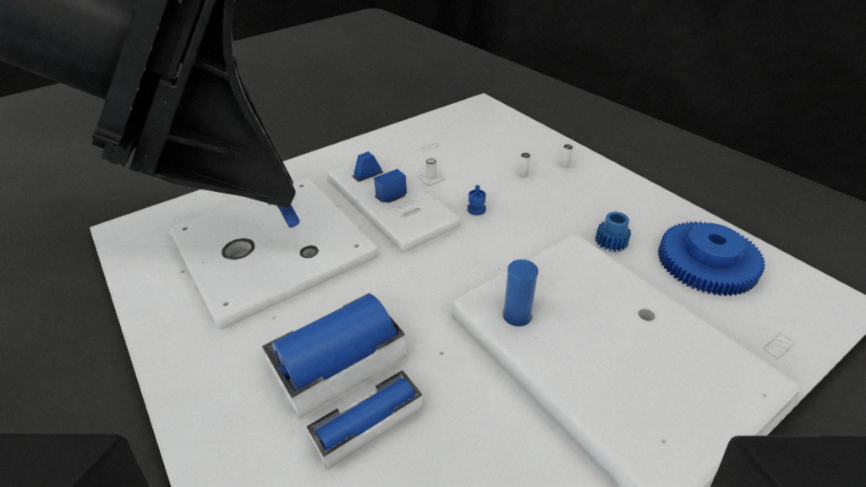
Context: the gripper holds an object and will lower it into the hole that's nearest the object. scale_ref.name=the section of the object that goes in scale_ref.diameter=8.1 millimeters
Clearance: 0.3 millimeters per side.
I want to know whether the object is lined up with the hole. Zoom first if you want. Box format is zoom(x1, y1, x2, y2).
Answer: zoom(260, 180, 360, 280)
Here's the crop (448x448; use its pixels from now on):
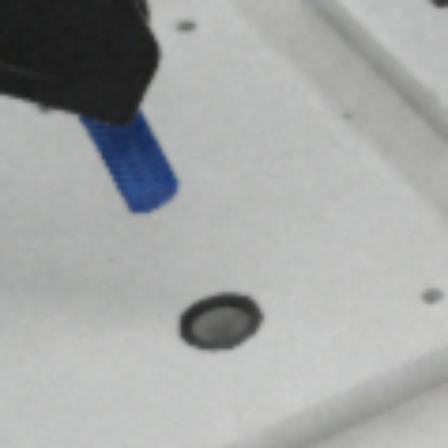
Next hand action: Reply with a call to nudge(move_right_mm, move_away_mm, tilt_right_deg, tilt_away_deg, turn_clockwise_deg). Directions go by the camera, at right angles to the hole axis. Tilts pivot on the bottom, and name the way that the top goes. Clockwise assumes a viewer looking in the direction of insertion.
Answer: nudge(5.0, 1.3, 12, -10, 0)
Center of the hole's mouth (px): (220, 321)
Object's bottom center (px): (154, 197)
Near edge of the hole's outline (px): (224, 340)
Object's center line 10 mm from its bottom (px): (124, 139)
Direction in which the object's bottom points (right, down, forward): [0.27, 0.79, 0.55]
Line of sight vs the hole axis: 50.2°
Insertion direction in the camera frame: [0.02, 0.76, 0.65]
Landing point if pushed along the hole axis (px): (188, 334)
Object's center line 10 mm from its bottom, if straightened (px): (140, 140)
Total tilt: 15.4°
